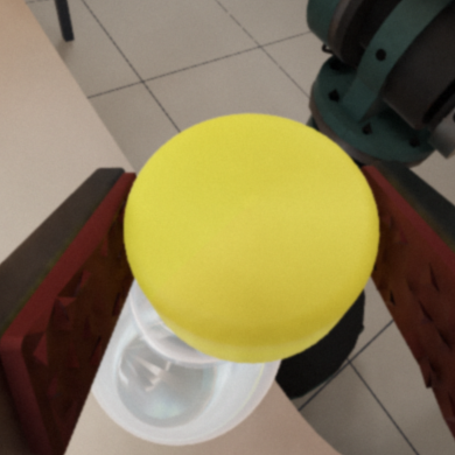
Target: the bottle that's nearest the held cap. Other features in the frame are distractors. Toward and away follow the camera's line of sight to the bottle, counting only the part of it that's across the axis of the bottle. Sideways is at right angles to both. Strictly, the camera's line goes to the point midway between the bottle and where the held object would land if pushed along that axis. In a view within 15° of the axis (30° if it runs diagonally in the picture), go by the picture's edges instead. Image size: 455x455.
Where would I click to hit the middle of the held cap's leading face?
x=249, y=246
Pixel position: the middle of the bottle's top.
x=211, y=265
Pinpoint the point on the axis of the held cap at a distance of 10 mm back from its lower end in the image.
x=250, y=223
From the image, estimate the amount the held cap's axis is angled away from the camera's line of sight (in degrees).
22
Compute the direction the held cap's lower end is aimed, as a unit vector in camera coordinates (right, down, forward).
[0.00, 0.54, 0.84]
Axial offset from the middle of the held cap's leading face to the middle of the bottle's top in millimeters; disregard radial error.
17 mm
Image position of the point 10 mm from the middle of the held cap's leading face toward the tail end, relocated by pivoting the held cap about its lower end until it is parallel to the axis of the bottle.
x=263, y=223
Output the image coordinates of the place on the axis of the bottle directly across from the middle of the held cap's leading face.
x=224, y=234
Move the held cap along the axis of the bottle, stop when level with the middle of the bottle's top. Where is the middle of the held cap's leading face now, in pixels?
x=232, y=275
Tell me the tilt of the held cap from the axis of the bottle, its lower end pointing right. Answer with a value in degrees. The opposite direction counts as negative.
+11
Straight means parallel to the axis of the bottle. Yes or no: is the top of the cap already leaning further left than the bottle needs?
yes
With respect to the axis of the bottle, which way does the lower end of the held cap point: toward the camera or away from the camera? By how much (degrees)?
6 degrees away
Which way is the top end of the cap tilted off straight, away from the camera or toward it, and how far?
Toward the camera, 6 degrees
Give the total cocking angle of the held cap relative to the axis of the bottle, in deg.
12
